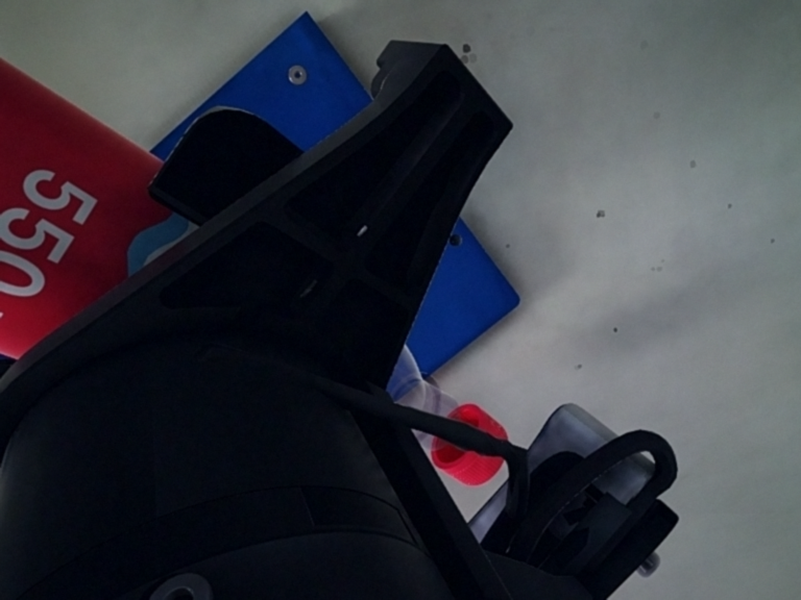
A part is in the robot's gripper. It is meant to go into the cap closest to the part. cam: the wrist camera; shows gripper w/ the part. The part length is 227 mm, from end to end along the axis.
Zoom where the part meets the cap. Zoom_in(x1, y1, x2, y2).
zoom_in(390, 360, 510, 480)
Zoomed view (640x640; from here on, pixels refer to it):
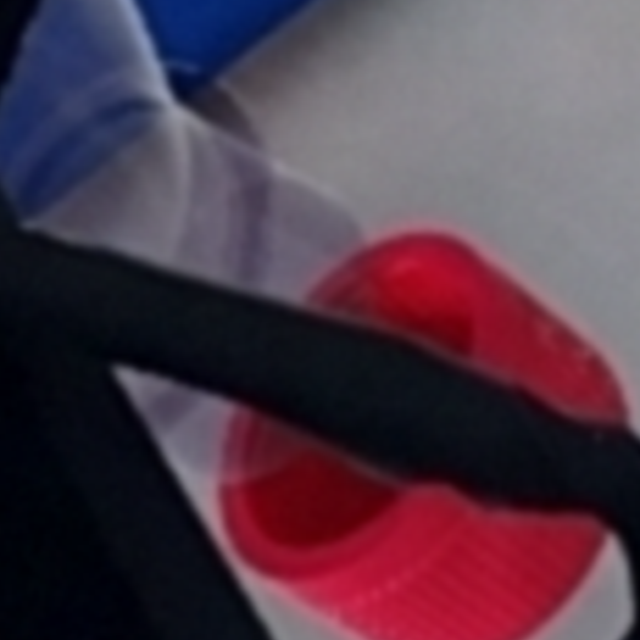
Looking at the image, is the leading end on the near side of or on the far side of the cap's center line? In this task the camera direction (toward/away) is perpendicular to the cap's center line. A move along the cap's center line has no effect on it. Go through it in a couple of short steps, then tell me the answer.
Leading end at [252, 327], cap at [354, 399]
Gap along the axis ≈ 10.7 mm
Pushed straight in, it lands at [344, 393]
Its miss has a component of 11.7 px to the far side
Scale that way ≈ 6.94 px/mm
Offset = 11.7 / 6.94 = 1.7 mm
Final answer: Far side
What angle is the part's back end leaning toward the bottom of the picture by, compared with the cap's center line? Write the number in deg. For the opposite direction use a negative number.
+7
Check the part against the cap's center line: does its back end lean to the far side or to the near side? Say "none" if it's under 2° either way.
Near side
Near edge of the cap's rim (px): [433, 456]
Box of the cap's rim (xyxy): [241, 260, 473, 548]
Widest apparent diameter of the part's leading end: 316 px
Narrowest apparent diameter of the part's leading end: 221 px
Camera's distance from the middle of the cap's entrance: 22.5 cm
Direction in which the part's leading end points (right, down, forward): [0.69, 0.46, 0.56]
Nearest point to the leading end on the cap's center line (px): [261, 333]
